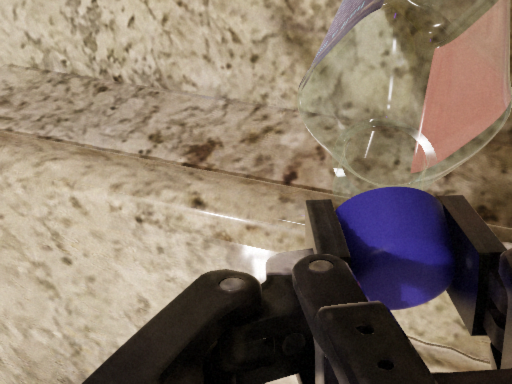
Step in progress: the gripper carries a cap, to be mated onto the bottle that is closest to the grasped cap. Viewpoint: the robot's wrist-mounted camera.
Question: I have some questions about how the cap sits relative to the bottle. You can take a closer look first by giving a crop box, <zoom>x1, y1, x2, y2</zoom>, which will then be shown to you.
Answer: <zoom>312, 130, 512, 330</zoom>
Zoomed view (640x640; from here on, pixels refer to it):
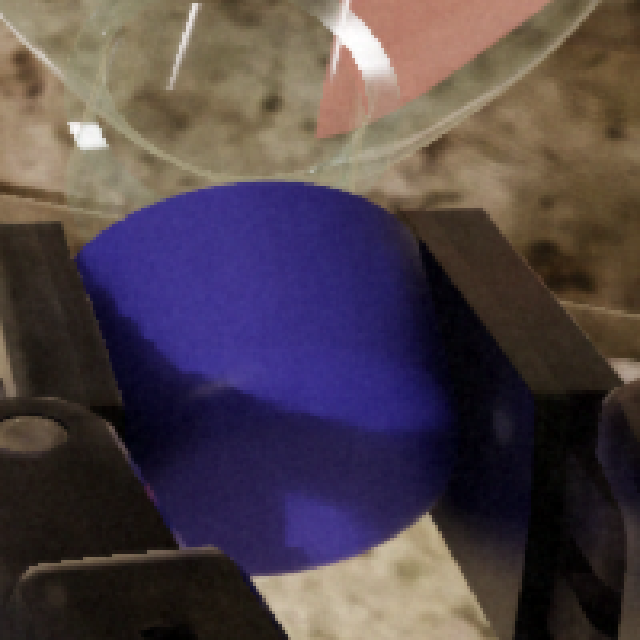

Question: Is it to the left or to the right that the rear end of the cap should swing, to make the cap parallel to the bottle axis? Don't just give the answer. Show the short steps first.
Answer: Leading end at (234, 297)
20 mm back along its center line: (274, 501)
If it were straight, that would be at (195, 470)
The difference has a component of 85.0 px to the right
At about 13.22 px/mm, that's 85.0 / 13.22 = 6.4 mm
Its rear end leans asin(6.4 / 20) = 19° that way, so its leading end points to the left
Answer: Left

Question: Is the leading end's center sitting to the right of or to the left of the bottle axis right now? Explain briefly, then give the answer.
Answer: Leading end at (234, 297), bottle at (204, 201)
Gap along the axis ≈ 12.7 mm
Pushed straight on, it lands at (255, 201)
Its miss has a component of 50.0 px to the right
Scale that way ≈ 11.36 px/mm
Offset = 50.0 / 11.36 = 4.4 mm
Answer: Right

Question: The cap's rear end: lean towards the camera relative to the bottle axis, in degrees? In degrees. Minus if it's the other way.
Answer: -8

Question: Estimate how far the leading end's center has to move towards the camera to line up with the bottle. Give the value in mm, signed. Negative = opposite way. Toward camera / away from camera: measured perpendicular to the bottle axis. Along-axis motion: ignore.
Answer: -1.3

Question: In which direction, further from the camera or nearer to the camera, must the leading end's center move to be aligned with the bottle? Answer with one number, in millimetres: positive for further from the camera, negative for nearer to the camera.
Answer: 1.3

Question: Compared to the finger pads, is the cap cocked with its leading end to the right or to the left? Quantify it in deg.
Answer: 0 degrees

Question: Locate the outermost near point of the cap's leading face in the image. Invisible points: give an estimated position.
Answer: (273, 176)

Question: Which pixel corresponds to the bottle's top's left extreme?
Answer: (65, 169)

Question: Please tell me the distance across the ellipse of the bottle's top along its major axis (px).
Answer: 288 px

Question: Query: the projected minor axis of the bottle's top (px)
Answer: 213 px

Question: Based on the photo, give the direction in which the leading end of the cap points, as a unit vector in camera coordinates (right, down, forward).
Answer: [-0.02, -0.76, 0.64]

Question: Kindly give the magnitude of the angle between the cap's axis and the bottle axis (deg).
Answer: 20 degrees
